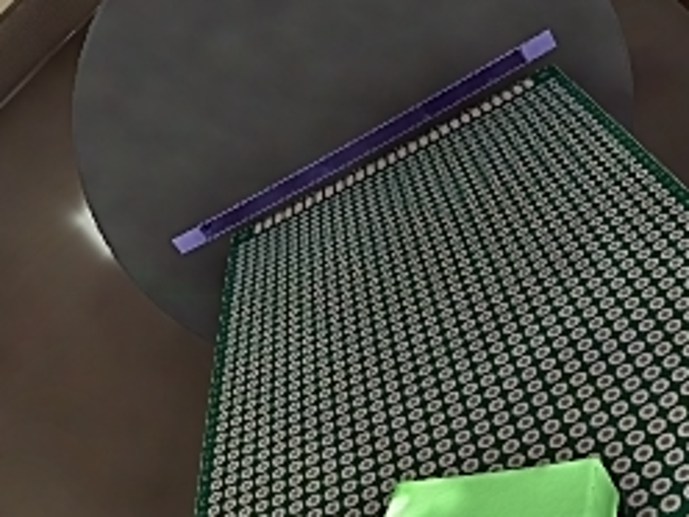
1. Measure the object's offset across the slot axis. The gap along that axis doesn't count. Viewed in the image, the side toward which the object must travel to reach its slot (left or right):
Left
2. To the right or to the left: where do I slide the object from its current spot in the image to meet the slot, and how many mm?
To the left, 7 mm
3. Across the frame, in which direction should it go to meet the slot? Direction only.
left
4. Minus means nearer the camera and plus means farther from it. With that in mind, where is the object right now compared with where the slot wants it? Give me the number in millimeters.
+3 mm
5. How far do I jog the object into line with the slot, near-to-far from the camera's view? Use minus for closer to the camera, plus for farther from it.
-3 mm
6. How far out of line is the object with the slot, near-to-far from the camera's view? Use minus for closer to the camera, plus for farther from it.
+3 mm
